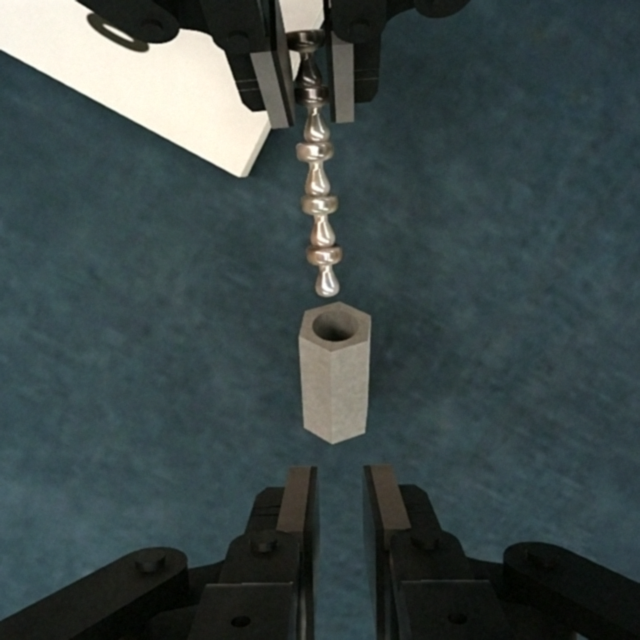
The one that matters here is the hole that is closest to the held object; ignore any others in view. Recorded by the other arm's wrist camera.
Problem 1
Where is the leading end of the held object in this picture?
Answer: [328, 294]

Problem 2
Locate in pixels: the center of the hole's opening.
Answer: [335, 325]

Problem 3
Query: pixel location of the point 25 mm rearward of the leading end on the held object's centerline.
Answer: [321, 218]

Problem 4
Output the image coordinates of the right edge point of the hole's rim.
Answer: [359, 325]

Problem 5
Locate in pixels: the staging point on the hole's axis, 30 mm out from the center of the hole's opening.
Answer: [334, 250]

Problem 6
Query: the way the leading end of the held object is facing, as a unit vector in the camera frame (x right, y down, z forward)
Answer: [0.09, 0.93, 0.35]

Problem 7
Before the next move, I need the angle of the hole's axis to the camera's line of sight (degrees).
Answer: 49

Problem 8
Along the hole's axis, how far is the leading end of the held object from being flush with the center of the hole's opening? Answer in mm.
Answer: 9.3 mm

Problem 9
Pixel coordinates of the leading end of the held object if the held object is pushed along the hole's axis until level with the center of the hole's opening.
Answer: [328, 316]

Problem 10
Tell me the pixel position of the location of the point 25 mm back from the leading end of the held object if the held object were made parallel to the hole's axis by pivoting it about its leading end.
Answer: [326, 229]

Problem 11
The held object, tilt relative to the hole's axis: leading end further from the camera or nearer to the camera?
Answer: Nearer

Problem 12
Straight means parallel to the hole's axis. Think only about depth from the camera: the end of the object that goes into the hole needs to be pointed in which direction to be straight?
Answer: Away from the camera

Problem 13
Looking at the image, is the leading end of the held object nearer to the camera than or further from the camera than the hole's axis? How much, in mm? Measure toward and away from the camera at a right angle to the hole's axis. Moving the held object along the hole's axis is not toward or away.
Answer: 4.9 mm further

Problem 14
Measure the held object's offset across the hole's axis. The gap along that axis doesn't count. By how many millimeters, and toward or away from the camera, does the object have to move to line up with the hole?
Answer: 4.9 mm toward the camera.

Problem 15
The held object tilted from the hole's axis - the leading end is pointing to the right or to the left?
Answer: Right

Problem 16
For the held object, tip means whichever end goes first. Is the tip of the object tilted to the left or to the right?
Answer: The tip is tilted to the right.

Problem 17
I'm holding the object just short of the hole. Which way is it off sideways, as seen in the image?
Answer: Left.
